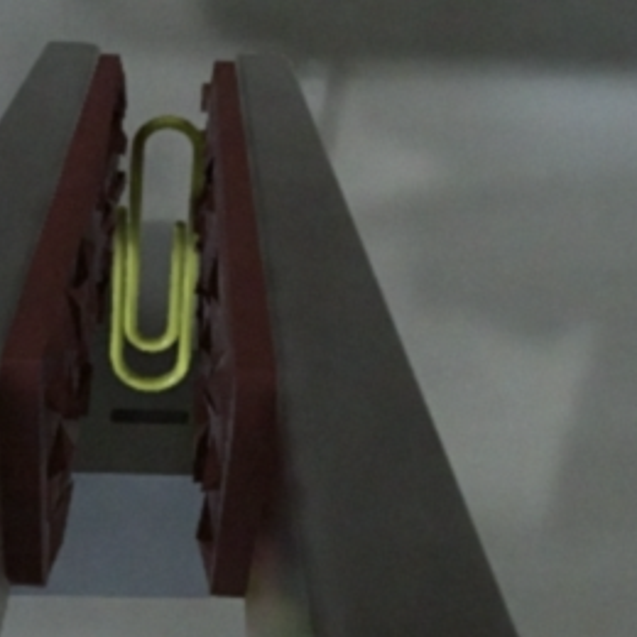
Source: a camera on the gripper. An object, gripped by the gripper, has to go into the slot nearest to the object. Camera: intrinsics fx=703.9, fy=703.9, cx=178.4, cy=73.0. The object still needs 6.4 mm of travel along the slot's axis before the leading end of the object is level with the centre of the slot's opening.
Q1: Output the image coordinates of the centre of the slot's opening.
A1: (149, 416)

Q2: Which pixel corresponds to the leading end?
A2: (148, 388)

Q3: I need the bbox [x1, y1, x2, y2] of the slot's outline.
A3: [109, 408, 189, 424]

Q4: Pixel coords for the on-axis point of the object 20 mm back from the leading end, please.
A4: (157, 233)

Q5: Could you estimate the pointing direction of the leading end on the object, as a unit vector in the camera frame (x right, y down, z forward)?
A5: [-0.06, 0.94, 0.34]

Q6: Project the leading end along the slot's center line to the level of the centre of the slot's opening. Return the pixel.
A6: (146, 429)

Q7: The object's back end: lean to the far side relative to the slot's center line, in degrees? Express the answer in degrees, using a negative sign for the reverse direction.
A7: 3.9

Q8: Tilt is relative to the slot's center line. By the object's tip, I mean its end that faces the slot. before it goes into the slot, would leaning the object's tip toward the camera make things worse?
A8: yes

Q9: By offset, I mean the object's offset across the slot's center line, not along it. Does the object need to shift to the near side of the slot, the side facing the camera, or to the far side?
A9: far

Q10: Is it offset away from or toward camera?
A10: Toward

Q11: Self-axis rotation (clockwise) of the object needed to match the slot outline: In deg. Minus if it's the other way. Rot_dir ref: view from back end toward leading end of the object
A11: -3.0

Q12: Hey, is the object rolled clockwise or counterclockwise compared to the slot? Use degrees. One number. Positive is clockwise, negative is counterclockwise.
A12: 3.0

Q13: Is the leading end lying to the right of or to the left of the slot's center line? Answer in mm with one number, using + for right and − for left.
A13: -0.3

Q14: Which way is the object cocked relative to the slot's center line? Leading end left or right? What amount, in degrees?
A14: right, 0.3°
